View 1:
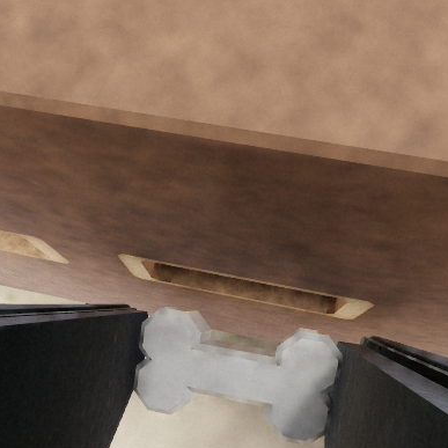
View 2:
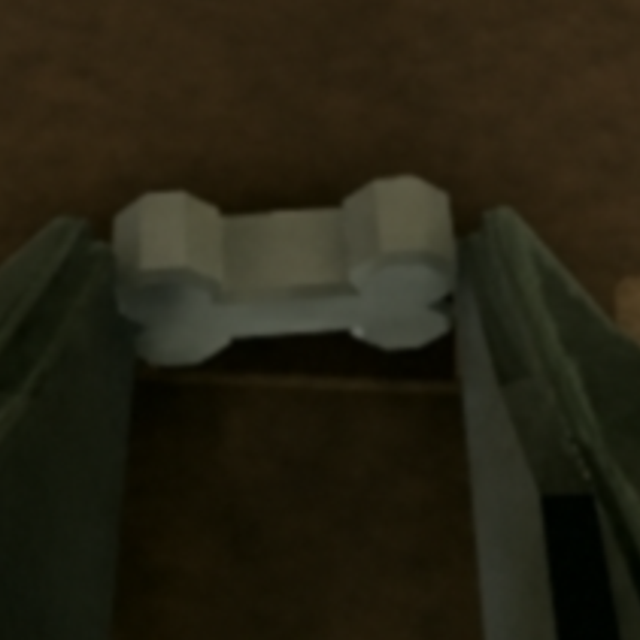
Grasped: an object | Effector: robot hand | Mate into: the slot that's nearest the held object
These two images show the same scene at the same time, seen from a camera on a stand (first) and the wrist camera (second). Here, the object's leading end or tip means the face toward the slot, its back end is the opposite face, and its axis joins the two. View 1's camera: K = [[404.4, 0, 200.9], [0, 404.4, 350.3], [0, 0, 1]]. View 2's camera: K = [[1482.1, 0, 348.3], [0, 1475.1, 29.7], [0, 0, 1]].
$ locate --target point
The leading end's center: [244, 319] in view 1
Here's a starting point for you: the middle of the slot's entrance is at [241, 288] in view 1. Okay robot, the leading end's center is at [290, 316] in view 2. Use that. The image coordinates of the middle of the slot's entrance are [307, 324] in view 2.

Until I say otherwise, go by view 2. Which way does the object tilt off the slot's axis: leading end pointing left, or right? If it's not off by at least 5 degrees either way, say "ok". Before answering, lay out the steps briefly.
Leading end at [290, 316]
10 mm back along its center line: [285, 264]
If it were straight, that would be at [288, 288]
The difference has a component of 1.9 px left
At about 10.43 px/mm, that's 1.9 / 10.43 = 0.2 mm
Its back end leans asin(0.2 / 10) = 1° that way, so its leading end points right
Answer: ok
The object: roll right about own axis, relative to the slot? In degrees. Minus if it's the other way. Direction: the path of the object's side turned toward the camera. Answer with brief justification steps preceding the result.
Across its leading end, its midline runs from [146, 327] to [432, 306]
Matched to the slot, that would run from [147, 313] to [433, 320]
So it's rolled about 6° right
Answer: 6
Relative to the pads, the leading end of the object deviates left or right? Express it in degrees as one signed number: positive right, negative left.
-1
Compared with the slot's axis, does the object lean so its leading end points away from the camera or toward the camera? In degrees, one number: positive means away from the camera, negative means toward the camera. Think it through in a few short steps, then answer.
Leading end at [290, 316]
10 mm back along its center line: [285, 264]
If it were straight, that would be at [288, 288]
The difference has a component of 25.3 px away from the camera
At about 10.04 px/mm, that's 25.3 / 10.04 = 2.5 mm
Its back end leans asin(2.5 / 10) = 14° that way, so its leading end points toward the camera
Answer: -14
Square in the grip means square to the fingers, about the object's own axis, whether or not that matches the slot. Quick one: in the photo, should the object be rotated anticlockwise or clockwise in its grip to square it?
It should be rotated clockwise in its grip.
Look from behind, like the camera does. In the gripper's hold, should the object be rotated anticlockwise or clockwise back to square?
It should be rotated clockwise by 2 degrees.
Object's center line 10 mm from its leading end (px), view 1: [234, 379]
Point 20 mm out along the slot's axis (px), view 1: [215, 406]
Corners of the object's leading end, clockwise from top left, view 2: [147, 284], [427, 264], [438, 350], [145, 371]
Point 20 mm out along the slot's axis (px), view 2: [305, 266]
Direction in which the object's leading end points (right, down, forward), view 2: [0.02, 0.66, 0.75]
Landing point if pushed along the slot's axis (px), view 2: [290, 330]
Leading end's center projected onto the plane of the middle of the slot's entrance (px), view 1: [251, 289]
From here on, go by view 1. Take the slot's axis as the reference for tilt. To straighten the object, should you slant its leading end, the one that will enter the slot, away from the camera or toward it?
away
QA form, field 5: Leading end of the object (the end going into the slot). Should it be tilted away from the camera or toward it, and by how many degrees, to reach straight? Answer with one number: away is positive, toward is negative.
14°
